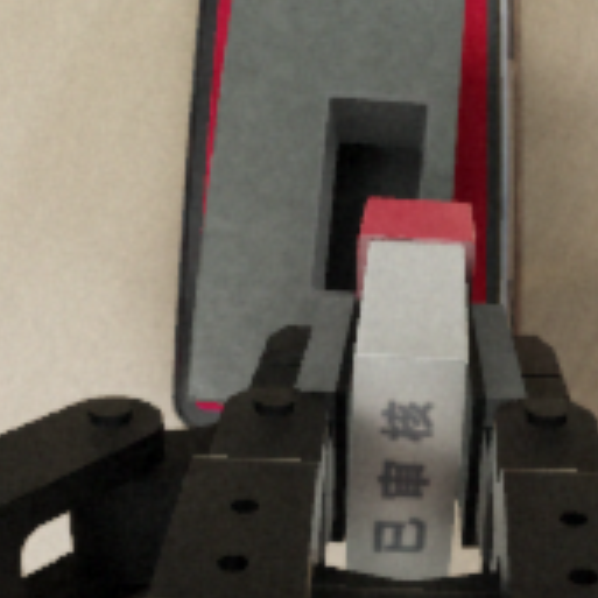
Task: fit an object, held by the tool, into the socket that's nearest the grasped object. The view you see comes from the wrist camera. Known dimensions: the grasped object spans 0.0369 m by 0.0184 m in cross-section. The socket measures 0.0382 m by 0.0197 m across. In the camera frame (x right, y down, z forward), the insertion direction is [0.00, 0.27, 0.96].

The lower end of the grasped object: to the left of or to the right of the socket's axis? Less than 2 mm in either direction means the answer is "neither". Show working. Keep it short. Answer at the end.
Bottom at (413, 297), socket at (370, 194)
Gap along the axis ≈ 10.3 mm
Pushed straight in, it lands at (411, 302)
Its miss has a component of 41.0 px to the right
Scale that way ≈ 5.22 px/mm
Offset = 41.0 / 5.22 = 7.9 mm
Final answer: Right
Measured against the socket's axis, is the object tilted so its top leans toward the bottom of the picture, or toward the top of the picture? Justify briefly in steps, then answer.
Bottom at (413, 297)
50 mm back along its center line: (406, 427)
If it were straight, that would be at (423, 264)
The difference has a component of 162.2 px toward the bottom of the picture
At about 7.37 px/mm, that's 162.2 / 7.37 = 22.0 mm
Its top leans asin(22.0 / 50) = 26° that way, so its bottom points toward the top of the picture
Final answer: Down
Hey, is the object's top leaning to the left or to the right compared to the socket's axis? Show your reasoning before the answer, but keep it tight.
Bottom at (413, 297)
50 mm back along its center line: (406, 427)
If it were straight, that would be at (423, 264)
The difference has a component of 16.0 px to the left
At about 7.44 px/mm, that's 16.0 / 7.44 = 2.2 mm
Its top leans asin(2.2 / 50) = 3° that way, so its bottom points to the right
Final answer: Left
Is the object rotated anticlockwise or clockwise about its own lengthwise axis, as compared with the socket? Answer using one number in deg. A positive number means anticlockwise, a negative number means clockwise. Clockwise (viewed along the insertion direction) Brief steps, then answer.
Across its bottom, its midline runs from (362, 294) to (464, 300)
Matched to the socket, that would run from (362, 293) to (464, 301)
So it's rolled about 1° anticlockwise
Final answer: 1
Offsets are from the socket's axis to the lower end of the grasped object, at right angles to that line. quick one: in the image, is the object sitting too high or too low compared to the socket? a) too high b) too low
b
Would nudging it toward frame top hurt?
No
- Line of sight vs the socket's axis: 11 deg
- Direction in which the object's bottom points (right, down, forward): [0.04, -0.18, 0.98]
